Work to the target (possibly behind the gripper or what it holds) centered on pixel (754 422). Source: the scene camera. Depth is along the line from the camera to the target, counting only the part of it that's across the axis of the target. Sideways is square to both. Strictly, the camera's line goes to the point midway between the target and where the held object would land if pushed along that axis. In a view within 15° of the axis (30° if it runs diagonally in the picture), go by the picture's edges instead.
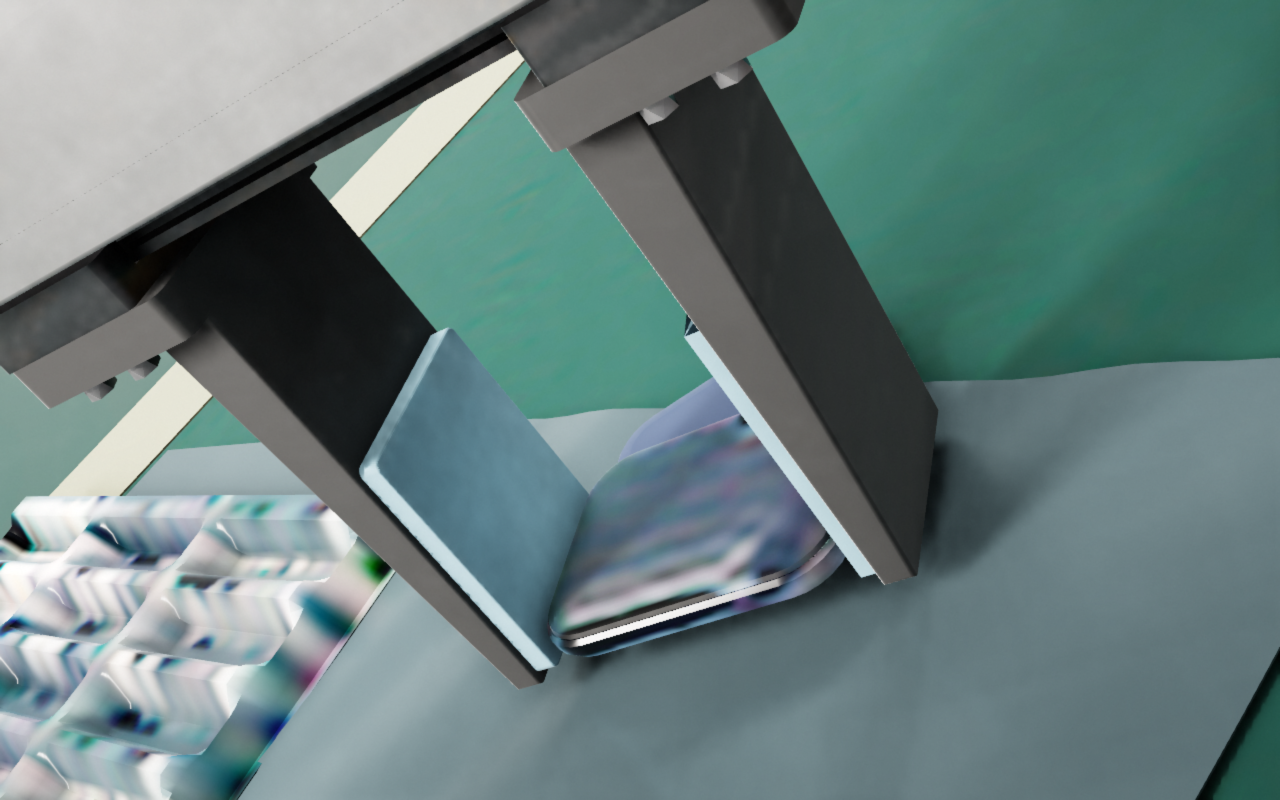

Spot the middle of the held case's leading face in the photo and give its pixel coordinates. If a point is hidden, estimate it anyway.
(723, 526)
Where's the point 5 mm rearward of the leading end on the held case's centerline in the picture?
(702, 501)
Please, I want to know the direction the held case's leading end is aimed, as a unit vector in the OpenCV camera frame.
[0.56, 0.70, 0.45]
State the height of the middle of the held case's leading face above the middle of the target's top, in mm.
2.1 mm
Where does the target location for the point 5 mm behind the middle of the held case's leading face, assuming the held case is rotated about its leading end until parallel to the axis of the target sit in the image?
(702, 502)
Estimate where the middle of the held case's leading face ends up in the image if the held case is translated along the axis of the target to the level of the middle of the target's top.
(731, 536)
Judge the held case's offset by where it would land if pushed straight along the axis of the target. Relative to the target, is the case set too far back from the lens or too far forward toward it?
Too far forward toward the lens, 18.5 mm.
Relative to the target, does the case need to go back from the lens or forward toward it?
Back from the lens, 18.5 mm.
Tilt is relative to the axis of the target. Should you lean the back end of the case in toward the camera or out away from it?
toward
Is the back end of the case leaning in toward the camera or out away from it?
away
